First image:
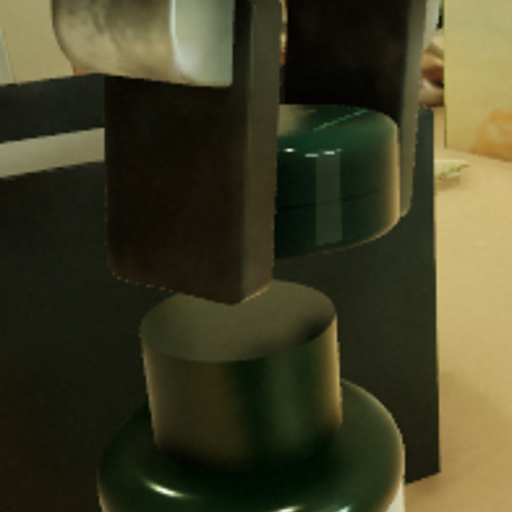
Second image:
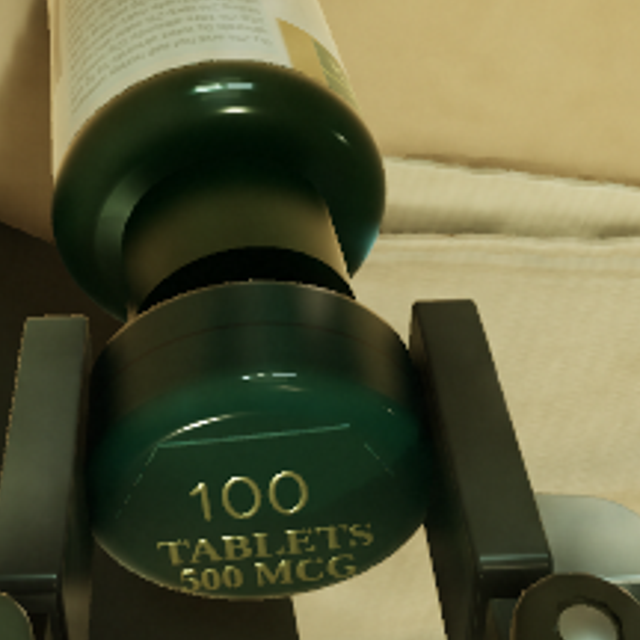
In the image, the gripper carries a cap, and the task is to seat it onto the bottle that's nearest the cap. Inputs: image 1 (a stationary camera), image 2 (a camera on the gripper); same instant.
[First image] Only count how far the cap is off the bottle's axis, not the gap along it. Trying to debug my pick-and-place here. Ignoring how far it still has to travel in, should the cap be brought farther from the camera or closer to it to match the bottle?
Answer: Farther

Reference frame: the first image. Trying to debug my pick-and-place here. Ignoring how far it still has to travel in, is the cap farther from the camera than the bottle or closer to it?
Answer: Closer

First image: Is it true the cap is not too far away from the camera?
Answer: Yes

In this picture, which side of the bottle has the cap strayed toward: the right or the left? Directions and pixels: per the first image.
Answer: It has strayed toward the right.

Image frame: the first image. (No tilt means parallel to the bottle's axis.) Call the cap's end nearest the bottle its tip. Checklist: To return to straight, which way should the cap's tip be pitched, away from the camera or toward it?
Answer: The tip should be pitched 5° away from the camera.

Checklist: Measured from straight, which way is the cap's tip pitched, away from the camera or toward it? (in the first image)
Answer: The tip is pitched 5° toward the camera.
